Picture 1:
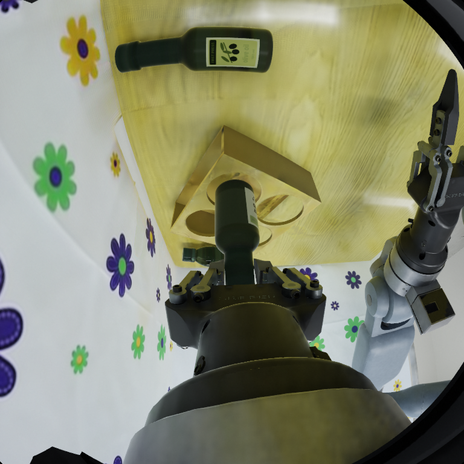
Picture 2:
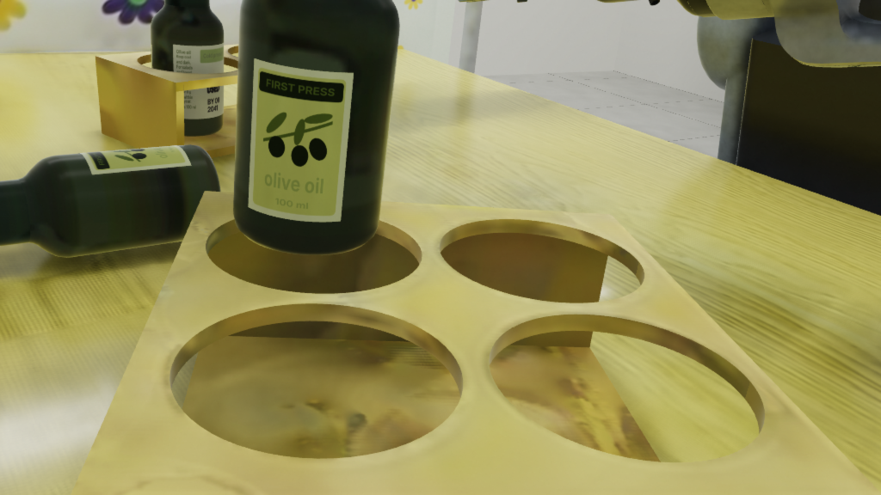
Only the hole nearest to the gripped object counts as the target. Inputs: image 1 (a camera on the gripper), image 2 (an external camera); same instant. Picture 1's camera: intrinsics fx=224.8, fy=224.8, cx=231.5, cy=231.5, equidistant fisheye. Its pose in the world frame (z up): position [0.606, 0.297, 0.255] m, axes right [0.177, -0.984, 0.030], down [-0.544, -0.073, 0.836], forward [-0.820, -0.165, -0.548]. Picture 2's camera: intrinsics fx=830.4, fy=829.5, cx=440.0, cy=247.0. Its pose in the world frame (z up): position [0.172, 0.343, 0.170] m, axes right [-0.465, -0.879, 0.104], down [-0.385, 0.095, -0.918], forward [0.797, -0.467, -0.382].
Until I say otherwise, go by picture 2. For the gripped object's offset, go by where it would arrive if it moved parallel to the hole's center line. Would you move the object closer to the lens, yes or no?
Yes

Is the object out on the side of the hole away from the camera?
Yes

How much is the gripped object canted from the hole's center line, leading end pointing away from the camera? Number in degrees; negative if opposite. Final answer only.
1

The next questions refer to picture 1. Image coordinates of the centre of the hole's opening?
x=234, y=193

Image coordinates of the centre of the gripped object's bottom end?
x=234, y=191

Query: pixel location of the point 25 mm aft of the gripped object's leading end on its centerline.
x=235, y=207

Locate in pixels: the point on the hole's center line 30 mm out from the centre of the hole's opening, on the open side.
x=235, y=212

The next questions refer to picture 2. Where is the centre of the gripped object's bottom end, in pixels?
x=306, y=231

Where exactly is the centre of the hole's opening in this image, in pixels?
x=316, y=246

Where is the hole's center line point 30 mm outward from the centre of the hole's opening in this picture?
x=320, y=157

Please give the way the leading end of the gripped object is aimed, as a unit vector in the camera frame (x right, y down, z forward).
[-0.13, 0.91, 0.39]

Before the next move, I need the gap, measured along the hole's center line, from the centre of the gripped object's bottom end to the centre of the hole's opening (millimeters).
3

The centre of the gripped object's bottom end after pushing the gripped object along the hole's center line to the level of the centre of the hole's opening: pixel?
x=305, y=238

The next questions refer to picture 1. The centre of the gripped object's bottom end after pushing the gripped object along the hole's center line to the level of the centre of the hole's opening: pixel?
x=234, y=189

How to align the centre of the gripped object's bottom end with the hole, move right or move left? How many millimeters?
0 mm

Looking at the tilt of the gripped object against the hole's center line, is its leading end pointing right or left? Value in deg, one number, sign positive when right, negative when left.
-1
